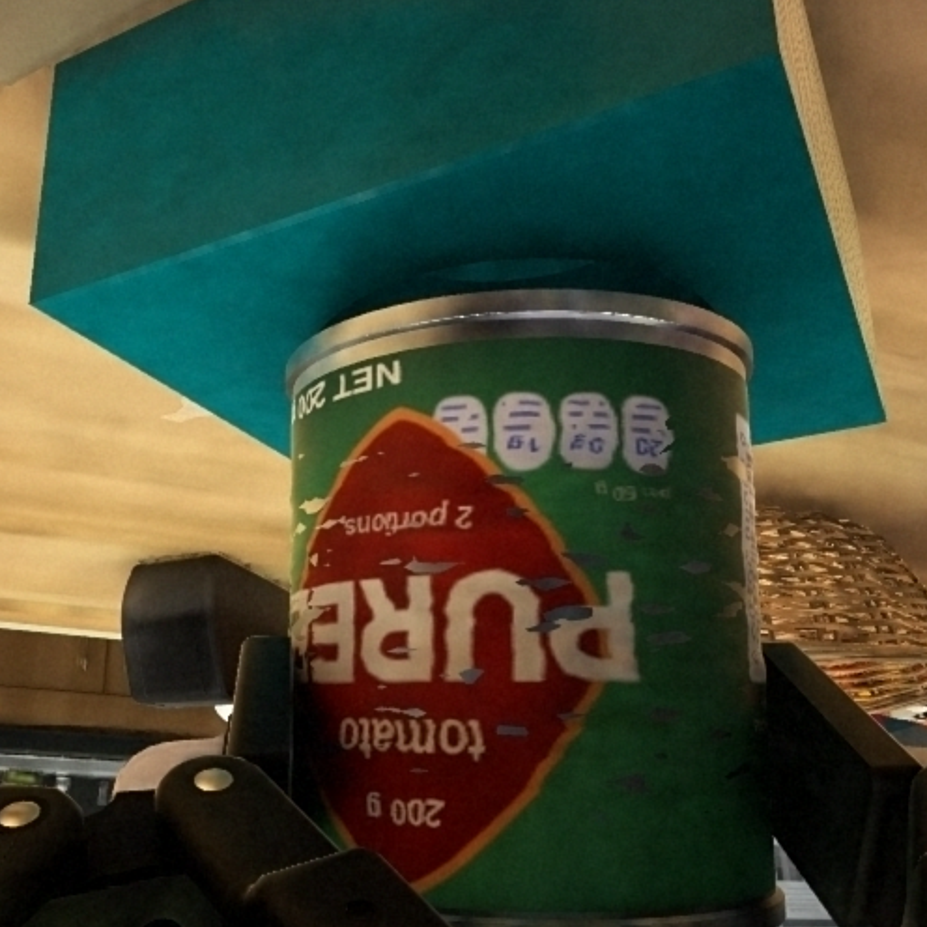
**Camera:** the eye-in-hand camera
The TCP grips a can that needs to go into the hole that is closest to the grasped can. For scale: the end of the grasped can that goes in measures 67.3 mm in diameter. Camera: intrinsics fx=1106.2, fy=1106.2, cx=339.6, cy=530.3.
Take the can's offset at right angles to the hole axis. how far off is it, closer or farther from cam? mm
closer, 19 mm
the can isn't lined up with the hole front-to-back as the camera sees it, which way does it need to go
back, away from the camera
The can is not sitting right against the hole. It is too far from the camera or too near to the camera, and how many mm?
Too near to the camera, by 19 mm.
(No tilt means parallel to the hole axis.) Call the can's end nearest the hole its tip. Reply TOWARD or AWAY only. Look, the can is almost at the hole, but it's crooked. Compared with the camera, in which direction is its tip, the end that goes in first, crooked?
TOWARD
